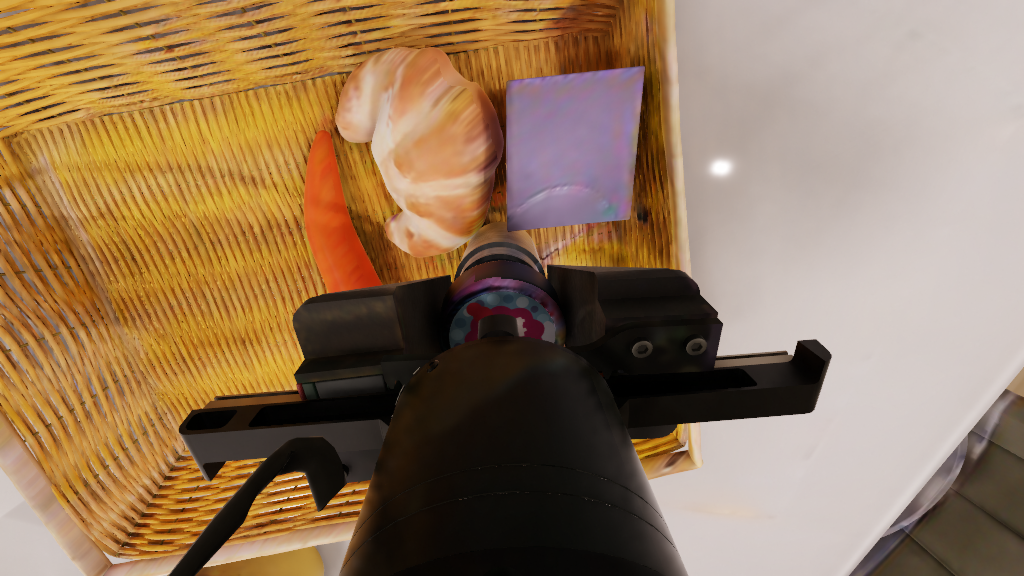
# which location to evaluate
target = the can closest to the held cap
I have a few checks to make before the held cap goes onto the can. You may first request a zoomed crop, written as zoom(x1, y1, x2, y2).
zoom(410, 210, 600, 400)
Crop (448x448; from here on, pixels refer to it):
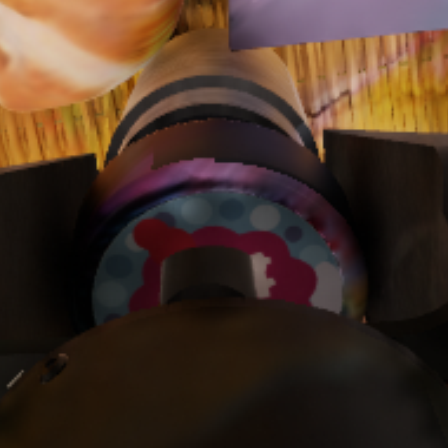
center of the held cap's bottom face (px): (215, 247)
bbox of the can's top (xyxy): [105, 103, 318, 303]
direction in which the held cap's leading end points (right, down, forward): [-0.05, -0.45, 0.89]
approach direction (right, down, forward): [-0.02, -0.32, 0.95]
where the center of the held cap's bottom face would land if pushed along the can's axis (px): (216, 222)
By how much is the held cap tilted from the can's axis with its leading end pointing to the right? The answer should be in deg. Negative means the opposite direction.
-2
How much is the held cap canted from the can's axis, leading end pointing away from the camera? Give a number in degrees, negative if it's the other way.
-8
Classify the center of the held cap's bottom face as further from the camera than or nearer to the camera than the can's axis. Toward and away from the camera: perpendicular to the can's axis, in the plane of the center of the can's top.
further
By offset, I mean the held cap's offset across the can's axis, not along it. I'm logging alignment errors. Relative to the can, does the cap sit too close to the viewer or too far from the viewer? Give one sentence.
It sits too far from the viewer.
